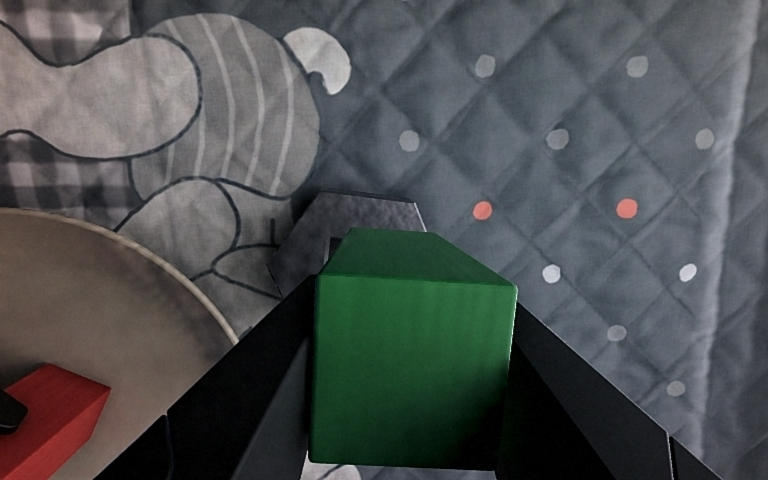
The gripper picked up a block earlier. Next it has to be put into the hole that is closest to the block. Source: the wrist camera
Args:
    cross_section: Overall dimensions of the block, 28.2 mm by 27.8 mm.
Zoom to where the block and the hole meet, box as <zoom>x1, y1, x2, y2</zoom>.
<zoom>180, 100, 560, 480</zoom>
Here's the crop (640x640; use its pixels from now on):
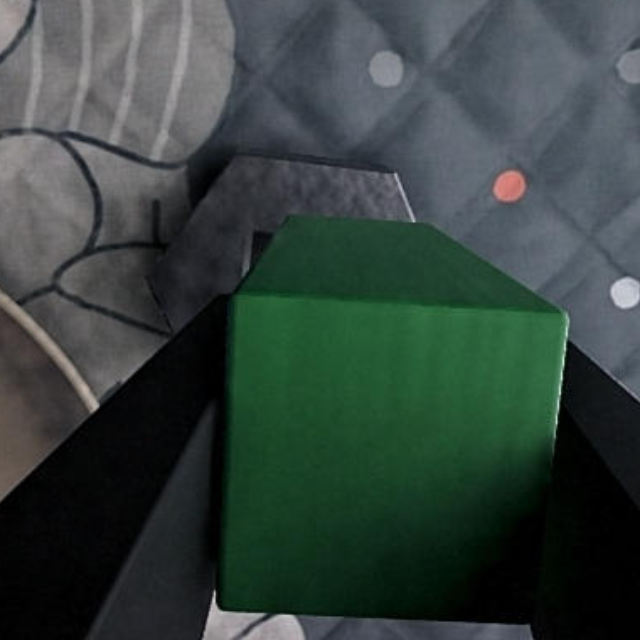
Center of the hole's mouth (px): (300, 295)
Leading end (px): (354, 290)
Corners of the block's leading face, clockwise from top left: (286, 213), (432, 222), (420, 365), (278, 357)
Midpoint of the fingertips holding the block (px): (362, 335)
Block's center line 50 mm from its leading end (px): (373, 387)
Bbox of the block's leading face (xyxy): [278, 213, 432, 365]
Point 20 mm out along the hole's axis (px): (297, 321)
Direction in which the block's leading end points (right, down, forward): [-0.02, -0.13, 0.99]
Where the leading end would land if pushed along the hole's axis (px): (347, 256)
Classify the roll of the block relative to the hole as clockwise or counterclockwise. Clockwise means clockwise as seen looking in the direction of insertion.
Counterclockwise
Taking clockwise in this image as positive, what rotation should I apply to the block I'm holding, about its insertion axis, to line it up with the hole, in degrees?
+3°
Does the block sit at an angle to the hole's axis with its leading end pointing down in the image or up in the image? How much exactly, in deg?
Down, 3 degrees
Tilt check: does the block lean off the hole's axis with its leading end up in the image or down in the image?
Down
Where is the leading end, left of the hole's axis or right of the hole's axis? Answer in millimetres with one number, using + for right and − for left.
+11.7
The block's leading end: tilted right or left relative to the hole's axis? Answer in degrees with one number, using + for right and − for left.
+1
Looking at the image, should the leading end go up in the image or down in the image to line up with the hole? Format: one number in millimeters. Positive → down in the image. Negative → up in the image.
+9.9
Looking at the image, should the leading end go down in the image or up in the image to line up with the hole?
Down
